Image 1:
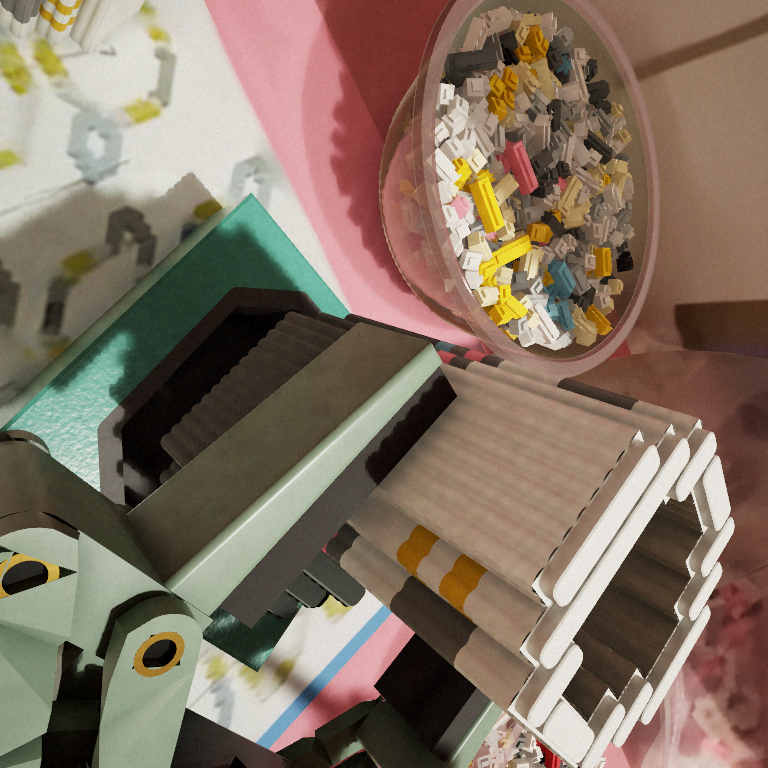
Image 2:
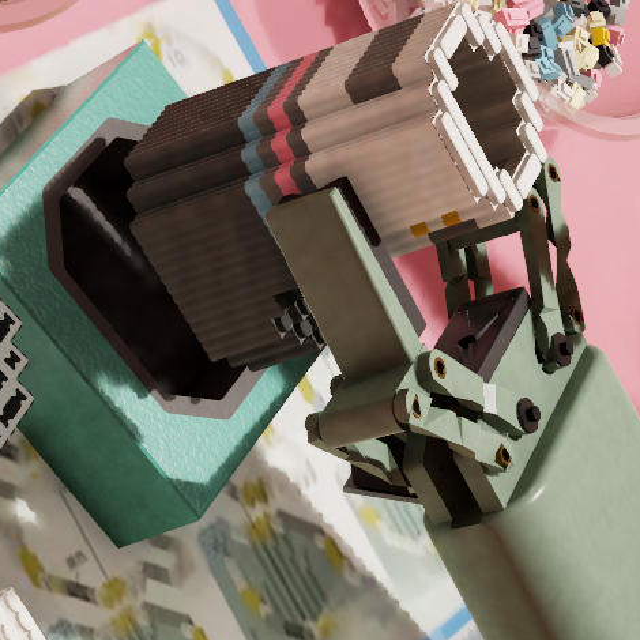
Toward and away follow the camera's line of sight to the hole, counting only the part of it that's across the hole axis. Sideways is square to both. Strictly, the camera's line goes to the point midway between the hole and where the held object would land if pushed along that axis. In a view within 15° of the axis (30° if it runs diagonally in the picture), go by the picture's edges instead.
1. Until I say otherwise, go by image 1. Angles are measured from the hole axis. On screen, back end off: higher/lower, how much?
Lower, 12°
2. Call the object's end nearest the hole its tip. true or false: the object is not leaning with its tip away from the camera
true
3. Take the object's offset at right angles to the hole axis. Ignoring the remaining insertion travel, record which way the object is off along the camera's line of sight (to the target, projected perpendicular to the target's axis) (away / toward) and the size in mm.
Away, 4 mm
